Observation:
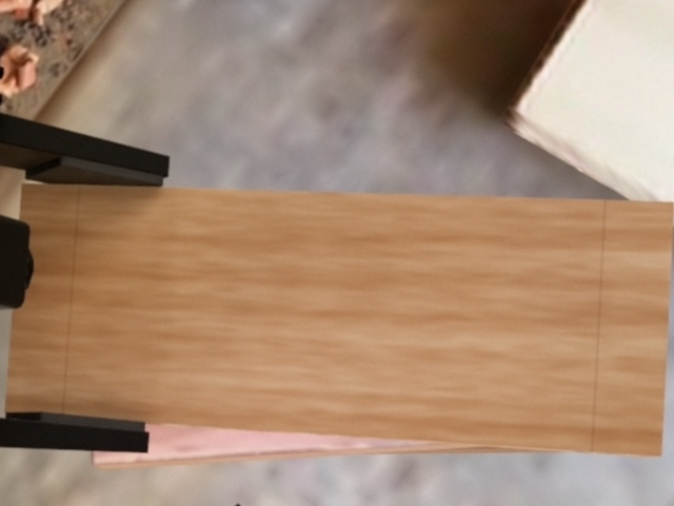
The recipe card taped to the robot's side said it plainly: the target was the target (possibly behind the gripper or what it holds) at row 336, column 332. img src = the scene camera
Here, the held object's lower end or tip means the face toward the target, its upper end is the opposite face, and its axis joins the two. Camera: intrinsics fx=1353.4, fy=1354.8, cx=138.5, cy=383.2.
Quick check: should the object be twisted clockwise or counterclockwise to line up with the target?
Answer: counterclockwise
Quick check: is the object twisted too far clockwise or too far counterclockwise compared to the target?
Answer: clockwise
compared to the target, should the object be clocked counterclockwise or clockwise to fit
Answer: counterclockwise
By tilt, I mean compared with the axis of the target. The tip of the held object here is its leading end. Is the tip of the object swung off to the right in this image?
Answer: Yes.
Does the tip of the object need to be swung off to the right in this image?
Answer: No.
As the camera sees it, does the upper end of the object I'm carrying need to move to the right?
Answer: Yes
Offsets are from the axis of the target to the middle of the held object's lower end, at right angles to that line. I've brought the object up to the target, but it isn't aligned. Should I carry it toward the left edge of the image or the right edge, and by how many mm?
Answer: The right edge, 0.9 mm
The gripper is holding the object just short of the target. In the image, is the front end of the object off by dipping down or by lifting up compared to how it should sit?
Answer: up
